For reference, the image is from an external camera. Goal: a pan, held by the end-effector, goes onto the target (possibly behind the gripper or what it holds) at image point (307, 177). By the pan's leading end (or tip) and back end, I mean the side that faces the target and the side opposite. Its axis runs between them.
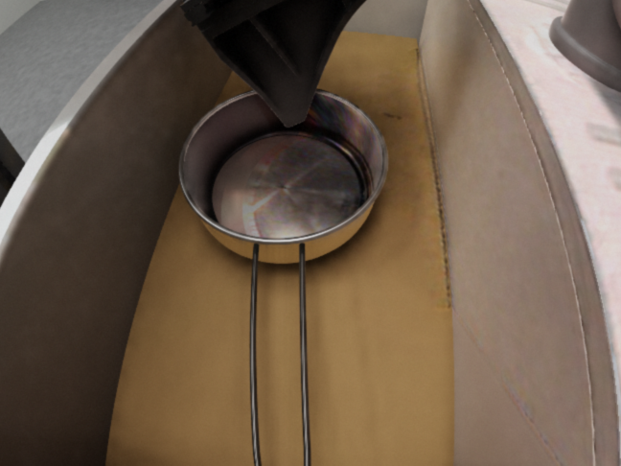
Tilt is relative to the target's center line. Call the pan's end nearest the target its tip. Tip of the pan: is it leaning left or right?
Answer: Left.

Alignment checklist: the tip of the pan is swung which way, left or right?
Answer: left

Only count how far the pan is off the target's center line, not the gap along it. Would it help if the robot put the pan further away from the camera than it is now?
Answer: Yes

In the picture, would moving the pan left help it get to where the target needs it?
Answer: No

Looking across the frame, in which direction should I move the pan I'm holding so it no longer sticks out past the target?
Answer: To the right.

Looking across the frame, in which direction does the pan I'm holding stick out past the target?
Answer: To the left.
